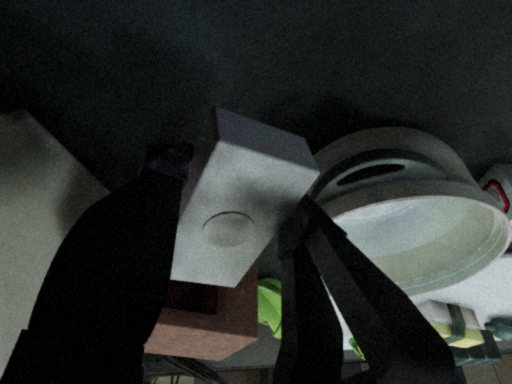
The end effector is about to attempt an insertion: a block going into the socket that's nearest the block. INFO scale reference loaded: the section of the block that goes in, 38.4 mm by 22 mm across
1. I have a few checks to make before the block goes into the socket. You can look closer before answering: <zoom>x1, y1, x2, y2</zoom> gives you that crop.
<zoom>20, 40, 320, 340</zoom>
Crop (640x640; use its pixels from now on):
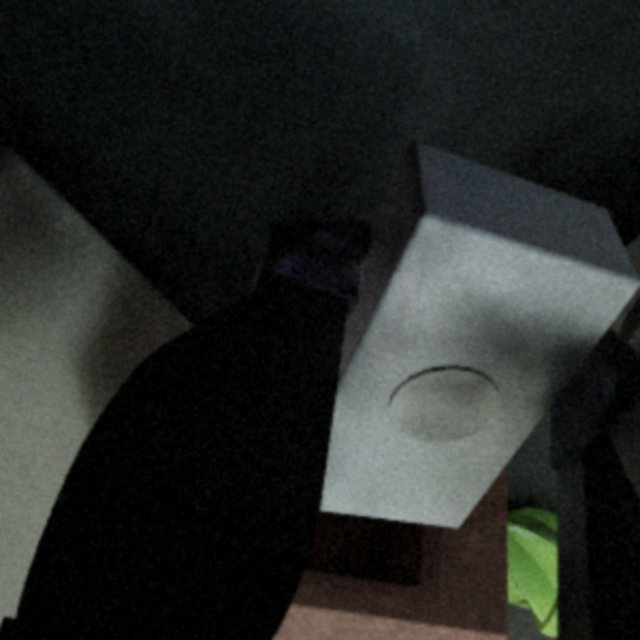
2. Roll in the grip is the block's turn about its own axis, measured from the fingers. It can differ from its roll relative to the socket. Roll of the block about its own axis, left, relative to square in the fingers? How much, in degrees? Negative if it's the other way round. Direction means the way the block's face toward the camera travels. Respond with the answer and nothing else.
-7.0
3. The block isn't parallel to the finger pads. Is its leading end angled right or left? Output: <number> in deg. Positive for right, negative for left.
1.4
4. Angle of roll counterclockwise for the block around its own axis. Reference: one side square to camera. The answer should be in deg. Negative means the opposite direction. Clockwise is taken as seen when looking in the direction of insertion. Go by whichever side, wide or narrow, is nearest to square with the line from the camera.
26.3
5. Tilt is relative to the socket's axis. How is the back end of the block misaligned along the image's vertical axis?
Tilted up
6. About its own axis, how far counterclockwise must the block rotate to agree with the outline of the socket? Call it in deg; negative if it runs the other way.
-4.1
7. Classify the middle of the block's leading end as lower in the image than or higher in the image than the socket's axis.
higher
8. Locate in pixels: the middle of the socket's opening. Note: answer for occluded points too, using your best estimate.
(338, 519)
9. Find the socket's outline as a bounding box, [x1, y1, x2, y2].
[233, 450, 426, 588]
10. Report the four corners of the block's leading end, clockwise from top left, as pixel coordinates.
(283, 419), (448, 448), (459, 530), (277, 507)
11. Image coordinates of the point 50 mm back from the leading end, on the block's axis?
(469, 307)
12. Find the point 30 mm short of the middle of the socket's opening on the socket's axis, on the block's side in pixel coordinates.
(385, 462)
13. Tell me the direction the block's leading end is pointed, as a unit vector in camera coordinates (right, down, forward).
[-0.44, 0.70, 0.56]
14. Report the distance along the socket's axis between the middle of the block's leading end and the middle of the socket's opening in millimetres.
17.1 mm
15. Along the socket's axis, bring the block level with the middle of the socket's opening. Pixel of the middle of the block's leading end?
(346, 506)
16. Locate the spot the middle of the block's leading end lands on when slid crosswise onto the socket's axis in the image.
(364, 488)
